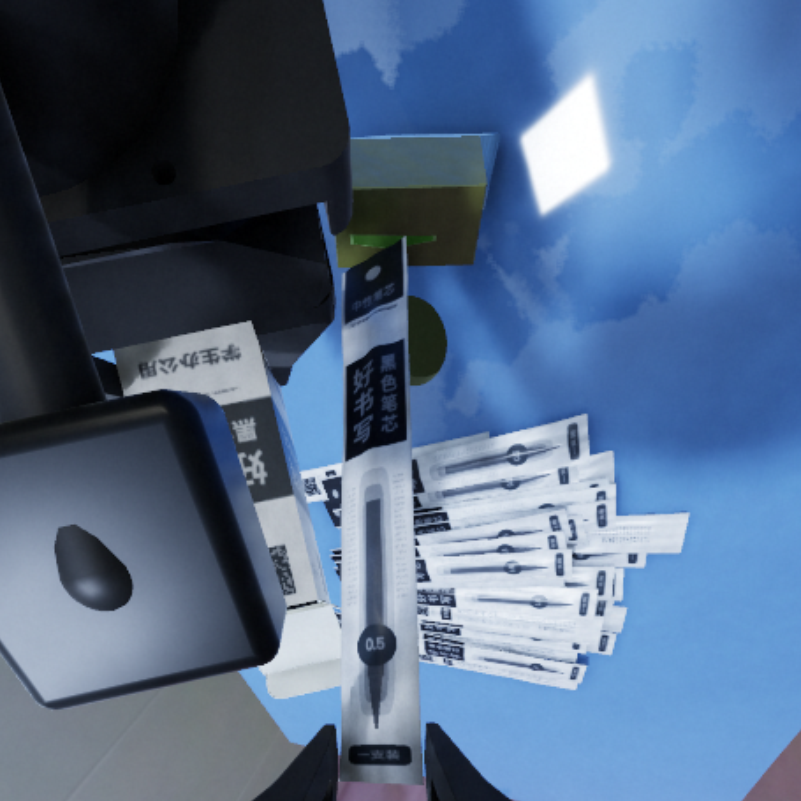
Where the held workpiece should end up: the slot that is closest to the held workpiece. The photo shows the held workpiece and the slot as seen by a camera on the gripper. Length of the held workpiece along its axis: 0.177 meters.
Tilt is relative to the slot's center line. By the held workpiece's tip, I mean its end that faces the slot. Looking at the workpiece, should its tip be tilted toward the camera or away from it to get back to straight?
away
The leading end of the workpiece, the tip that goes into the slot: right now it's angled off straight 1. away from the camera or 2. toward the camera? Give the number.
2
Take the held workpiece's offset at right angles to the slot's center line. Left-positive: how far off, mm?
7.3 mm
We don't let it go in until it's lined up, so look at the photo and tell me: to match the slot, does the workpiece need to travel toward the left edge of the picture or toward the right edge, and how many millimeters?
Toward the right edge, 7.3 mm
